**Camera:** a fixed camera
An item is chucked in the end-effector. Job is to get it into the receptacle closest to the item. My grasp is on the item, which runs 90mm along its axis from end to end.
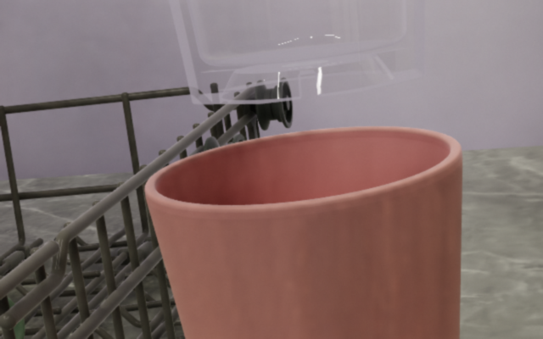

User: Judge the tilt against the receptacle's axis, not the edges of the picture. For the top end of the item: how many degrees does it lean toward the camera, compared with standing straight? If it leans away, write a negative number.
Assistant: -4°

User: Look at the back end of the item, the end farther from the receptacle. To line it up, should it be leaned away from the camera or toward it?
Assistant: Toward it

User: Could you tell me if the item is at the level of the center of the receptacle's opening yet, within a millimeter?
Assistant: No
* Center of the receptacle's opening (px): (301, 162)
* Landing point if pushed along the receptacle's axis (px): (317, 161)
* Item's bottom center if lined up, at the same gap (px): (291, 87)
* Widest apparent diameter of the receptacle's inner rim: 297 px
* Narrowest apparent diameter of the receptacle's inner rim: 67 px

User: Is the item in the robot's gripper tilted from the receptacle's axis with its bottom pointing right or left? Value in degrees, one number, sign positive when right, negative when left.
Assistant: -1
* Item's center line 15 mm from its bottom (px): (301, 31)
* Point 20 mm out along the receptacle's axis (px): (292, 91)
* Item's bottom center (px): (307, 86)
